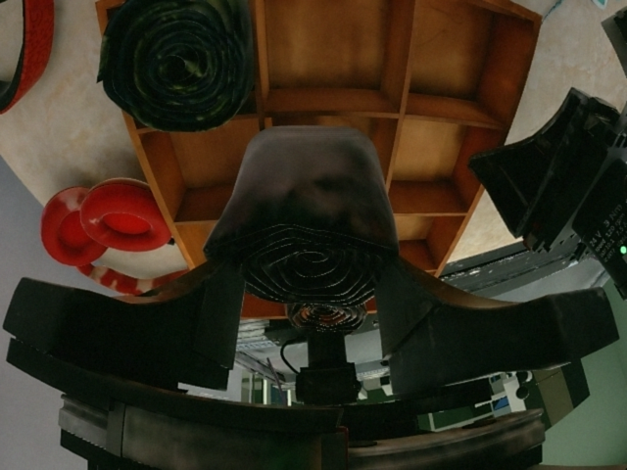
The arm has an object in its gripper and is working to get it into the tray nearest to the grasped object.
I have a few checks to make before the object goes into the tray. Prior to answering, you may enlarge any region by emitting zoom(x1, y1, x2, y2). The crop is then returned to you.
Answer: zoom(120, 30, 460, 370)
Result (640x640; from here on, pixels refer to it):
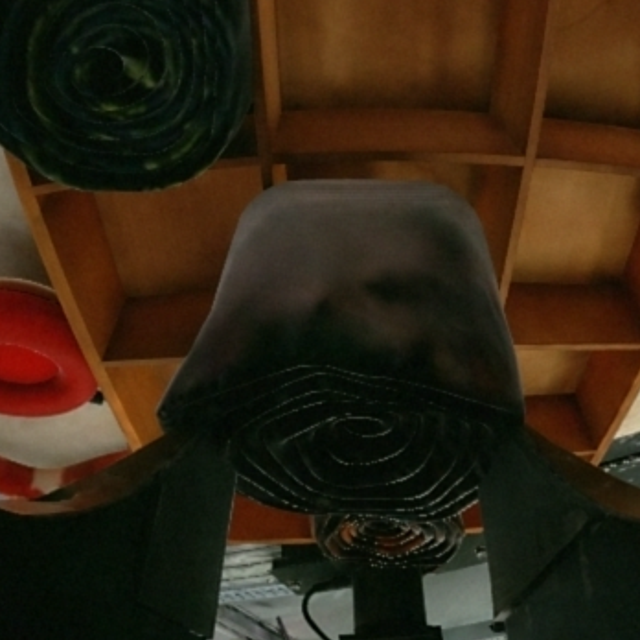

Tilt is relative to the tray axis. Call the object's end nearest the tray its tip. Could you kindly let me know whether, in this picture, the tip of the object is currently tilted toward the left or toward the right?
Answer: The tip is tilted toward the right.

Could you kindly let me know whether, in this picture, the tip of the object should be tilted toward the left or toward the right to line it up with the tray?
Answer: The tip should be tilted toward the left.

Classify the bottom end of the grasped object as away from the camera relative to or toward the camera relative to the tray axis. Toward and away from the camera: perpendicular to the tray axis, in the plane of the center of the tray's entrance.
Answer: toward

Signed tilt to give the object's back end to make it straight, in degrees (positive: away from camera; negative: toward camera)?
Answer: -5°

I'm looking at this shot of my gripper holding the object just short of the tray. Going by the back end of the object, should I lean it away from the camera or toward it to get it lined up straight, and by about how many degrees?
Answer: Toward the camera, 5°
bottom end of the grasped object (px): (358, 281)
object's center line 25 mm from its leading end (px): (356, 336)
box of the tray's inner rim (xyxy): [270, 164, 524, 353]
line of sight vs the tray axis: 35 degrees
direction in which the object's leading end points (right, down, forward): [0.01, -0.80, 0.59]
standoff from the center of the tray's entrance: 10 mm
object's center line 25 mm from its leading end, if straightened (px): (362, 329)
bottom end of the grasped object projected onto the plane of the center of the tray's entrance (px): (356, 264)
